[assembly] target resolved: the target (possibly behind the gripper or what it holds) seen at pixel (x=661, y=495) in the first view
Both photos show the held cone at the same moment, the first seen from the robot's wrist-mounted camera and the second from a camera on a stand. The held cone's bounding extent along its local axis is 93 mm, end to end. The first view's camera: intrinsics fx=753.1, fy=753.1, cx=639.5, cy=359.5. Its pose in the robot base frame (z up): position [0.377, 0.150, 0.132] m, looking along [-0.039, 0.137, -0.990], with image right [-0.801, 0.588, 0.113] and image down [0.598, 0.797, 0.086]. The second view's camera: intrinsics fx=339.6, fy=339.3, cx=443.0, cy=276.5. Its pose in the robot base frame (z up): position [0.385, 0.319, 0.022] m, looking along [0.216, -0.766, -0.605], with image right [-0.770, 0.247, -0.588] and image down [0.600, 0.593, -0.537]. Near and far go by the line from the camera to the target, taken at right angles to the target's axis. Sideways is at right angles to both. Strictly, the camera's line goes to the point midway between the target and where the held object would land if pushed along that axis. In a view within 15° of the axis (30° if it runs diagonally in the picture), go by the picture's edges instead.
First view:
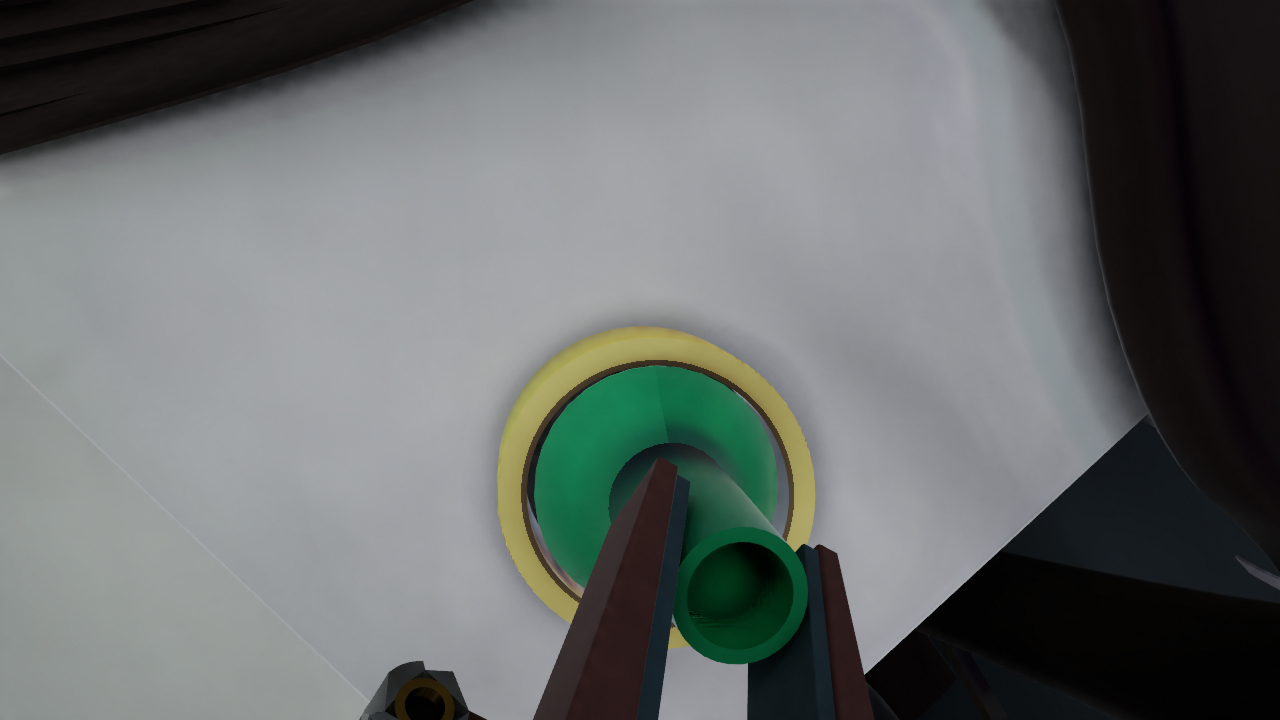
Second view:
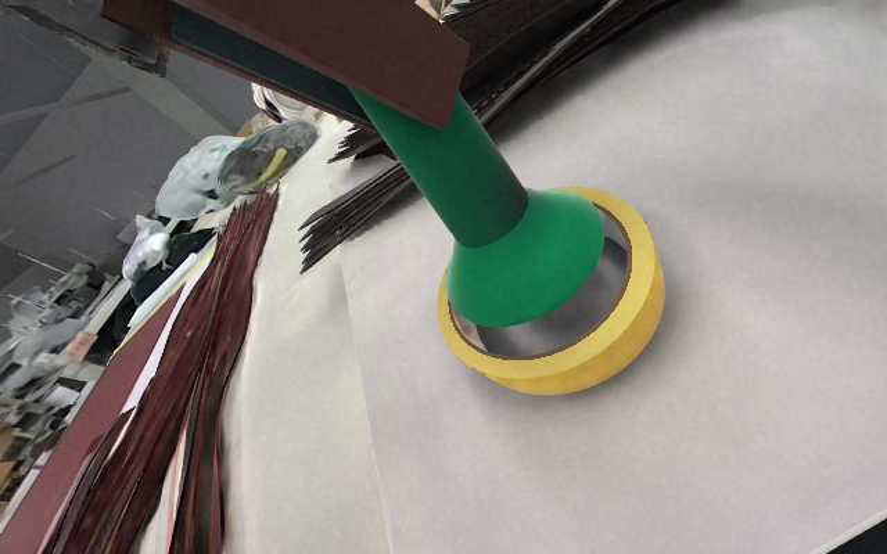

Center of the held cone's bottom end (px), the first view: (656, 486)
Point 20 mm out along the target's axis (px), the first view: (672, 514)
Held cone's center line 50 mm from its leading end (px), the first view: (689, 534)
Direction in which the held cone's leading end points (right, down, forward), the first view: [-0.12, -0.04, 0.99]
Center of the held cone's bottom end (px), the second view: (516, 254)
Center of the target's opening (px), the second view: (526, 269)
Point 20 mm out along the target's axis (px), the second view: (503, 240)
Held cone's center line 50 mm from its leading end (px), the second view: (450, 163)
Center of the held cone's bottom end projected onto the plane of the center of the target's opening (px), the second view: (522, 262)
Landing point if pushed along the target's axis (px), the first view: (654, 481)
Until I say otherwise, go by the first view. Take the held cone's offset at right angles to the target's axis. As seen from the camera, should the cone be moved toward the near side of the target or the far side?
far
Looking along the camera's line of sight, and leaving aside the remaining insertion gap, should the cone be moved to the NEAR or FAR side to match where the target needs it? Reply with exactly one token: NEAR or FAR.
FAR
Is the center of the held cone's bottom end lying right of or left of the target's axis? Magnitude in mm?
0 mm
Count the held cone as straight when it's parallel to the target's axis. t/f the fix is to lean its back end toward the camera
false
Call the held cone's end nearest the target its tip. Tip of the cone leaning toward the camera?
No
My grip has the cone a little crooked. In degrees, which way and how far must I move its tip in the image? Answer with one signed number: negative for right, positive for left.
-2°
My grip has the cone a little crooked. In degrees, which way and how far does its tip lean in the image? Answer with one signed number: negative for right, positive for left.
2°
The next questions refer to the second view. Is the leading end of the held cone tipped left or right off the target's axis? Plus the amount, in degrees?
Left, 2°
